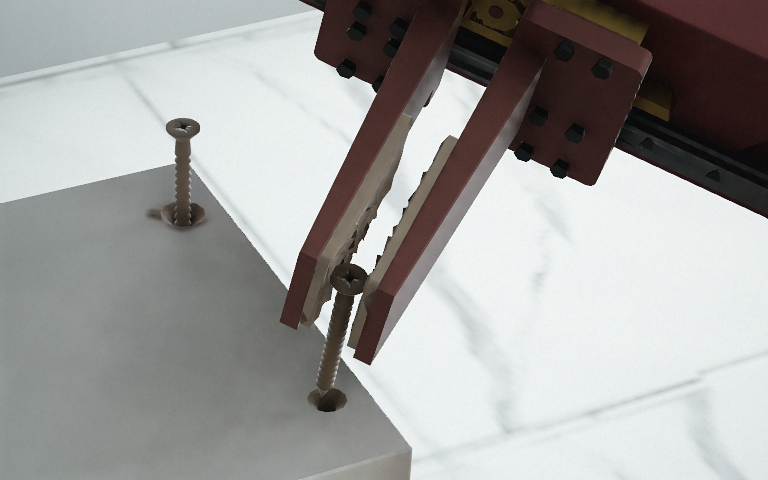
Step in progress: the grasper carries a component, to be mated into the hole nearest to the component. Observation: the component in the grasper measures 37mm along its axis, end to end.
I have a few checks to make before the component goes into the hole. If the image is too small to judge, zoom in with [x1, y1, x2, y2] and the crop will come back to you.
[210, 250, 420, 460]
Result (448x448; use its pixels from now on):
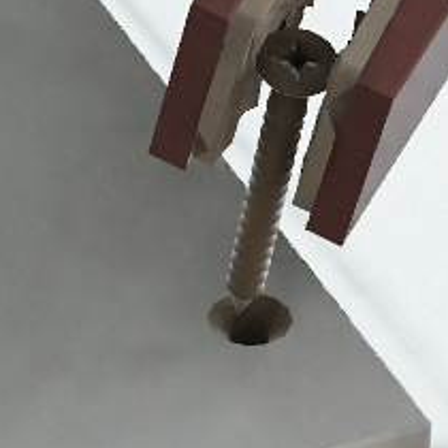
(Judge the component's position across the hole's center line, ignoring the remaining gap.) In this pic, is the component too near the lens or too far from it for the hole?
Too near
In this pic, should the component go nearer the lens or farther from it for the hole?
Farther
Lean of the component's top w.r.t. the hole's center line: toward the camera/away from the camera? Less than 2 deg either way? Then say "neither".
Toward
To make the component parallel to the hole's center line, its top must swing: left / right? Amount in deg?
Left, 7 deg
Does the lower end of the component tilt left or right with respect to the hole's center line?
Left
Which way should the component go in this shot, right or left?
It should go right.
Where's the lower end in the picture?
(237, 315)
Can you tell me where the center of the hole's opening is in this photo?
(249, 319)
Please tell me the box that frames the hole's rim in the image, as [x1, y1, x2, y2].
[214, 296, 285, 341]
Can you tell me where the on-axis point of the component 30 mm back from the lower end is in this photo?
(286, 108)
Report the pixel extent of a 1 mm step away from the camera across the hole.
6.9
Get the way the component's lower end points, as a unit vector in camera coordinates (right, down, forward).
[-0.16, 0.64, 0.75]
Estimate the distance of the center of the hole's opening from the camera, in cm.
46.3 cm
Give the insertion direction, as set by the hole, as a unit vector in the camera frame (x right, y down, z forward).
[-0.05, 0.82, 0.57]
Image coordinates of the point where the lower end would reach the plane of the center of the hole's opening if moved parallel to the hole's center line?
(236, 332)
